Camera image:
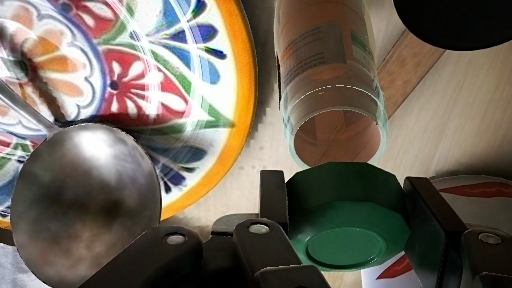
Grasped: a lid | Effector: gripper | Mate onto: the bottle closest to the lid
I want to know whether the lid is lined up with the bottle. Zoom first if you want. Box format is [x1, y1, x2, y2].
[260, 68, 480, 288]
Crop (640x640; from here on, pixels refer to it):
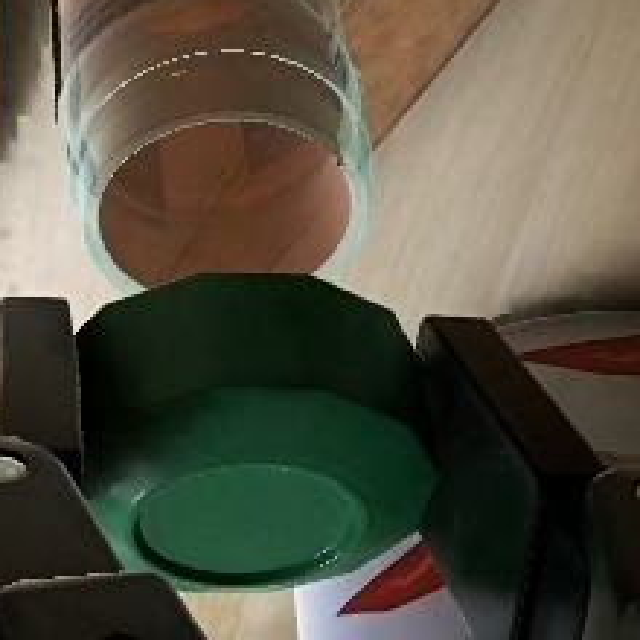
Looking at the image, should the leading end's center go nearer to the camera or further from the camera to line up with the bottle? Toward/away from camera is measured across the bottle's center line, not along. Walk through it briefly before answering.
Leading end at (229, 389), bottle at (224, 222)
Gap along the axis ≈ 25.2 mm
Pushed straight on, it lands at (211, 233)
Its miss has a component of 9.8 px further from the camera
Scale that way ≈ 6.02 px/mm
Offset = 9.8 / 6.02 = 1.6 mm
Final answer: Nearer
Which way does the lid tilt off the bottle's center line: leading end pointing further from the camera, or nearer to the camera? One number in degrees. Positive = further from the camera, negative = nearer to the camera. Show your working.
Leading end at (229, 389)
10 mm back along its center line: (238, 467)
If it were straight, that would be at (238, 461)
The difference has a component of 5.6 px further from the camera
At about 5.99 px/mm, that's 5.6 / 5.99 = 0.9 mm
Its tail end leans asin(0.9 / 10) = 5° that way, so its leading end points nearer to the camera
Final answer: -5
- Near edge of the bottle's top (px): (211, 109)
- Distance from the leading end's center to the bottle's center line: 2.4 mm
